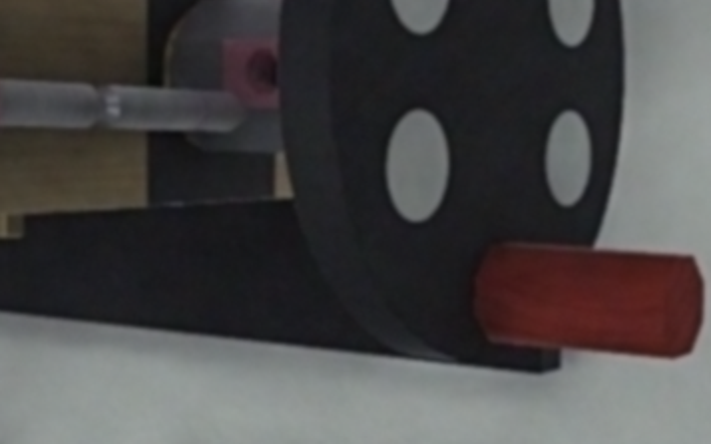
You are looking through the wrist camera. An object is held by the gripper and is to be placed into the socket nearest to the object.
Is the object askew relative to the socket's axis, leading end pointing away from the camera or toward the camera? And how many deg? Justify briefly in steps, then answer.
If it were straight, the object would be seen about 40° from end-on
It's seen about 40° from end-on
Its rear end leans 40 - 40 = 0°
Final answer: 0 deg
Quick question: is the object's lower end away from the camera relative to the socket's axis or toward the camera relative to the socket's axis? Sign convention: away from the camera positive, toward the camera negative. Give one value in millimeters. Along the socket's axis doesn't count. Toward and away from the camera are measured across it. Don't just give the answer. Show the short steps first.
Leading end at (241, 112), socket at (262, 73)
Gap along the axis ≈ 3.0 mm
Pushed straight in, it lands at (252, 112)
Its miss has a component of 9.0 px away from the camera
Scale that way ≈ 4.82 px/mm
Offset = 9.0 / 4.82 = 1.9 mm
Final answer: 1.9
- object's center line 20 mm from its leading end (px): (154, 108)
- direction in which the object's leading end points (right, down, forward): [0.51, -0.04, 0.86]
